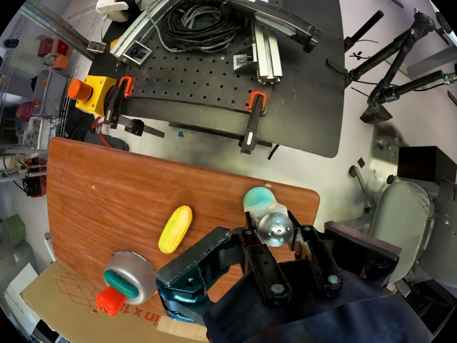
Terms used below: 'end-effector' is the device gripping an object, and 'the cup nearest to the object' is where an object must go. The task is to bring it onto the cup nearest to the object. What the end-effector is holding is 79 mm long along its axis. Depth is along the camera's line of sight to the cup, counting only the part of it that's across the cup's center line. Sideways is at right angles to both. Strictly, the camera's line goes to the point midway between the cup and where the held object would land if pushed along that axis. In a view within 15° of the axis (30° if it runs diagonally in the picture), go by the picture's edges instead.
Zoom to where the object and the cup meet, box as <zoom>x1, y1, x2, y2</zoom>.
<zoom>190, 170, 300, 280</zoom>
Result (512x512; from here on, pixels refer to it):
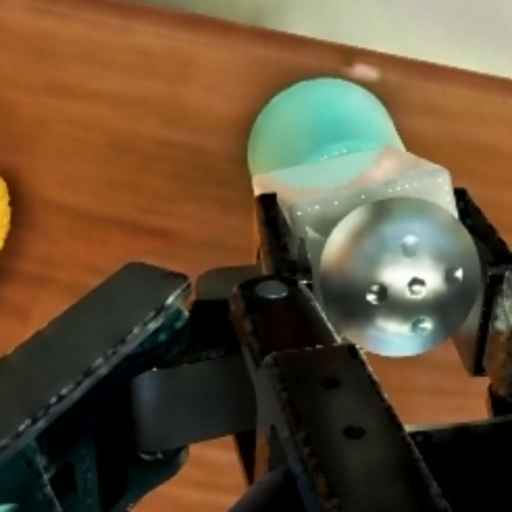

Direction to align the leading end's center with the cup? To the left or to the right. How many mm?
right, 6 mm

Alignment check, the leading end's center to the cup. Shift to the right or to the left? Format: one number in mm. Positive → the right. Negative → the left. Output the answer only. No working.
6

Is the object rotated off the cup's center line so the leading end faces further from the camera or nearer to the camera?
further

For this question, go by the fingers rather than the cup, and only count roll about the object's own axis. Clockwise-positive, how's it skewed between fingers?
-11°

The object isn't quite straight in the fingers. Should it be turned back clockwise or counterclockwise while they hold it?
It should be turned back clockwise, 11 degrees.

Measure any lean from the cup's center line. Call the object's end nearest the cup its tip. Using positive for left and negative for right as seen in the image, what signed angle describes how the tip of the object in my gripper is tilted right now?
6°

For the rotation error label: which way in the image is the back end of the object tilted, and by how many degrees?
Right, 6°

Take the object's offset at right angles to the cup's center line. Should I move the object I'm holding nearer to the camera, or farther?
I should move it farther.

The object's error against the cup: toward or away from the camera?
Toward
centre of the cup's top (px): x=356, y=214
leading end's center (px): x=337, y=230
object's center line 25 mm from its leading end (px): x=354, y=243
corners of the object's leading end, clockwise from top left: x=250, y=175, x=392, y=143, x=420, y=282, x=279, y=316
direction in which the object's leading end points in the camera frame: [0.03, 0.15, 0.99]
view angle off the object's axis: 11 deg
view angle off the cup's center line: 21 deg
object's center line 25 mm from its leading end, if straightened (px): x=353, y=269
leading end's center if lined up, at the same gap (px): x=367, y=235
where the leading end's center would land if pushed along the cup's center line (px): x=328, y=210
